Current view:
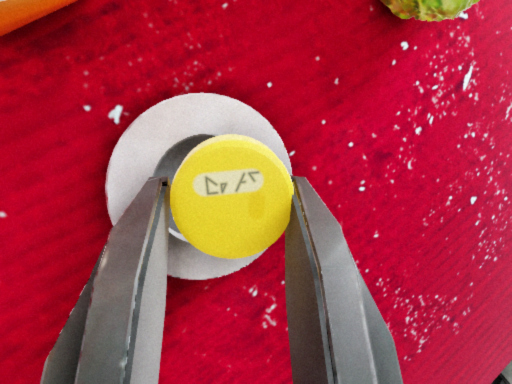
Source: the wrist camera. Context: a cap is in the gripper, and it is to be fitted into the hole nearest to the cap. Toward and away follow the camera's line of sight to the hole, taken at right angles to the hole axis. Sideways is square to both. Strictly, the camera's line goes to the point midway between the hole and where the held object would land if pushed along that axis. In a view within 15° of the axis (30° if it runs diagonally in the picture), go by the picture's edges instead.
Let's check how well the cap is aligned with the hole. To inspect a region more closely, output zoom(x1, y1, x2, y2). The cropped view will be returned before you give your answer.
zoom(120, 50, 350, 280)
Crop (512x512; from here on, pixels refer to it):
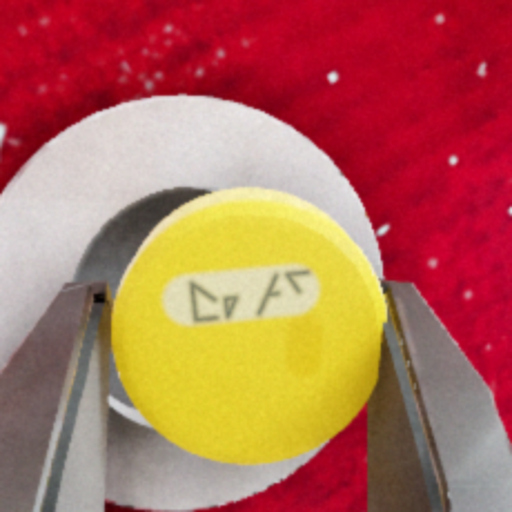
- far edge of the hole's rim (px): (298, 367)
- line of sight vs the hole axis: 15°

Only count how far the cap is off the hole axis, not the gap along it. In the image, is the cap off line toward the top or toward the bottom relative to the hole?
Toward the top

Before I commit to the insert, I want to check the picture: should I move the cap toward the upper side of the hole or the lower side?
Move it toward the lower side in the picture.
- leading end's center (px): (249, 313)
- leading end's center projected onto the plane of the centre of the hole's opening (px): (239, 308)
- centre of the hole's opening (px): (199, 312)

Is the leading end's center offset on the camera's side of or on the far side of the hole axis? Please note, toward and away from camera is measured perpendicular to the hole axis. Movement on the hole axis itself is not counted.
far side

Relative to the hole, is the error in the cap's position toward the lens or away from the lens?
Away from the lens
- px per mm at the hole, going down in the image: 7.8
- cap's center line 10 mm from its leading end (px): (252, 336)
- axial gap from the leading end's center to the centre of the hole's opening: 0.47 cm
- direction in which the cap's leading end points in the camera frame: [-0.10, -0.26, 0.96]
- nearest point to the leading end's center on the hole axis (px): (207, 318)

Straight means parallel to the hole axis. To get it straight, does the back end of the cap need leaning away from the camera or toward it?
Away from the camera

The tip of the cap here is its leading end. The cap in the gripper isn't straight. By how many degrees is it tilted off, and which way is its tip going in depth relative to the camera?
10°, tip away from the camera
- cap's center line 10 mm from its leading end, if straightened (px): (275, 326)

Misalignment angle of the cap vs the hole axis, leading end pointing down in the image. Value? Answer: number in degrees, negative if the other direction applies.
-13

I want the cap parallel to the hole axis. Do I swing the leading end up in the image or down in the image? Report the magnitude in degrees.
13° down
